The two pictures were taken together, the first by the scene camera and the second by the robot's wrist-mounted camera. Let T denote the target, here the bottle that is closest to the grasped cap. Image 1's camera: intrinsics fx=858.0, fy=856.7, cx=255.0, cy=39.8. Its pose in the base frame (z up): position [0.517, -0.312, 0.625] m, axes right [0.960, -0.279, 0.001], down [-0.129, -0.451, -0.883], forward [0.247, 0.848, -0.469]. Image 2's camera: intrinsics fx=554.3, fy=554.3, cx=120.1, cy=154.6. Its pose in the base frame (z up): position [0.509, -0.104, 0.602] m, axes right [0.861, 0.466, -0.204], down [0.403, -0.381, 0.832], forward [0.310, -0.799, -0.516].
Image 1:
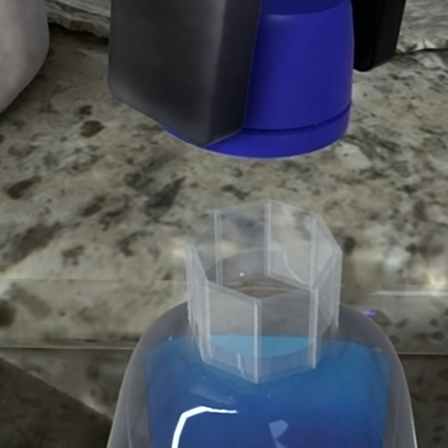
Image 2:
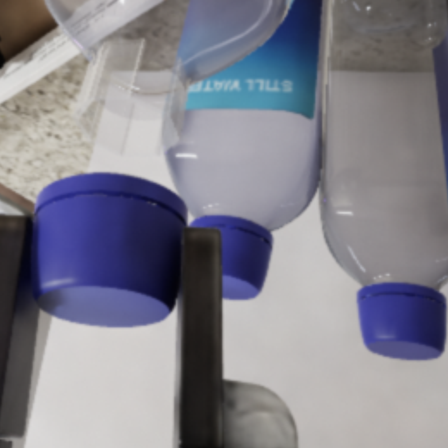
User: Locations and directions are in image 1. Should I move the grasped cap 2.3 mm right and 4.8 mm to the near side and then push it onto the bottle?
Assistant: No. Swing the grasped cap's back end 5° left and 6° to the near side, pivoting on its leading end. Then make that move, and guide it straight on.
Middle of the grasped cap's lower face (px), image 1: (249, 112)
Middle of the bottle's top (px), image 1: (263, 247)
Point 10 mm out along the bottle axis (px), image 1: (263, 199)
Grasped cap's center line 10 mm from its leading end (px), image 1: (255, 55)
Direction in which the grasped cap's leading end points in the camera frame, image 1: [-0.09, 0.92, 0.38]
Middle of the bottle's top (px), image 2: (126, 128)
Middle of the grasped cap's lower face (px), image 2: (111, 207)
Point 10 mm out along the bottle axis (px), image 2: (117, 163)
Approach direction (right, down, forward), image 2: [0.20, -0.83, 0.52]
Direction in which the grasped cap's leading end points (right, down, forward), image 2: [0.07, -0.84, 0.53]
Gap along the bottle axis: 23.6 mm
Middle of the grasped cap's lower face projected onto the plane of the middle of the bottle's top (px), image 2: (133, 117)
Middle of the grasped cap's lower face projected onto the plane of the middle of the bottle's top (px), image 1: (249, 228)
